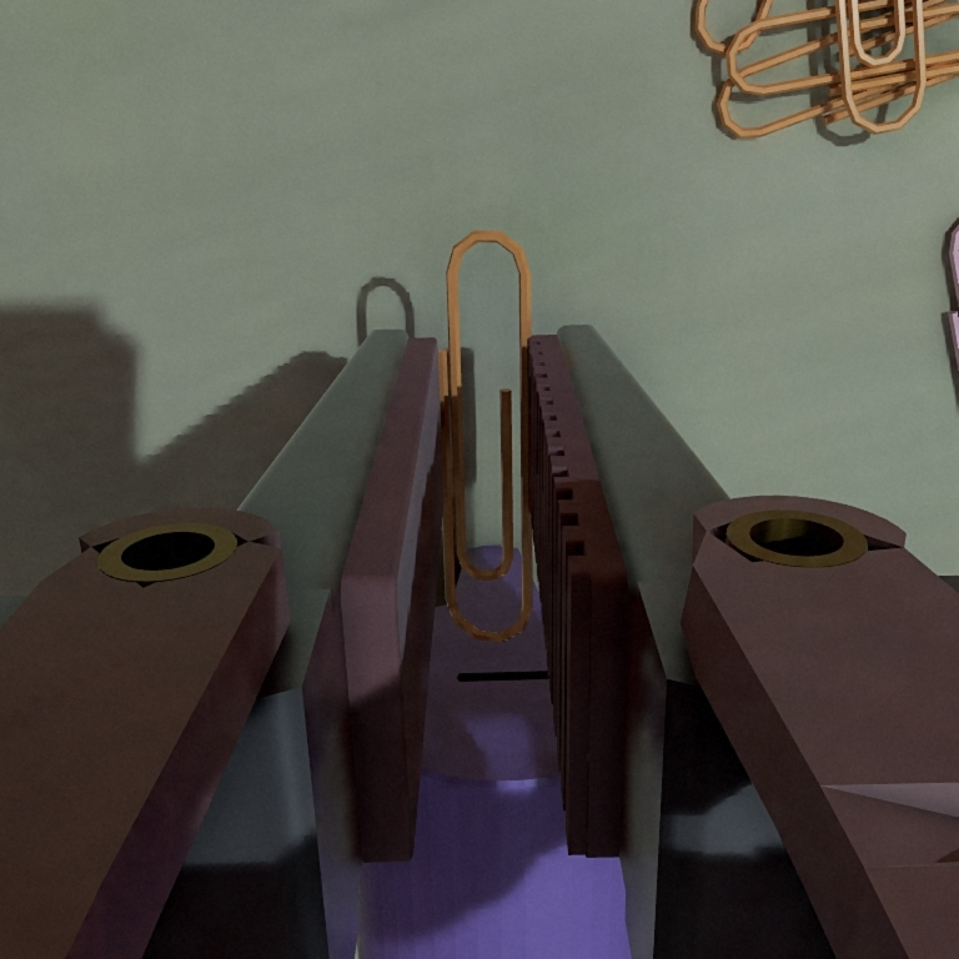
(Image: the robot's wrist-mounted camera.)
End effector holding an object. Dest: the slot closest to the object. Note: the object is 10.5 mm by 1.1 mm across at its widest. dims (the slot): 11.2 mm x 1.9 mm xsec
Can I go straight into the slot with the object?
No. Twist the object 16 degrees counterclockwise, as seen from its rear end. Move the object 1.6 mm right. Then push it straight in.
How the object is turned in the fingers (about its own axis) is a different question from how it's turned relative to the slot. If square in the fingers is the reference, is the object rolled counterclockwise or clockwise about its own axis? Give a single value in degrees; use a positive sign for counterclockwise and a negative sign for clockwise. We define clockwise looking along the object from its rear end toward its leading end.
-15
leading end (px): (489, 640)
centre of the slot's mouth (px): (503, 676)
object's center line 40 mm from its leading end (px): (481, 300)
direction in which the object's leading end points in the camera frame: [0.02, 0.93, 0.36]
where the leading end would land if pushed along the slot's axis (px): (489, 674)
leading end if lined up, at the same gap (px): (503, 642)
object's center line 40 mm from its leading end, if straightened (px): (483, 301)
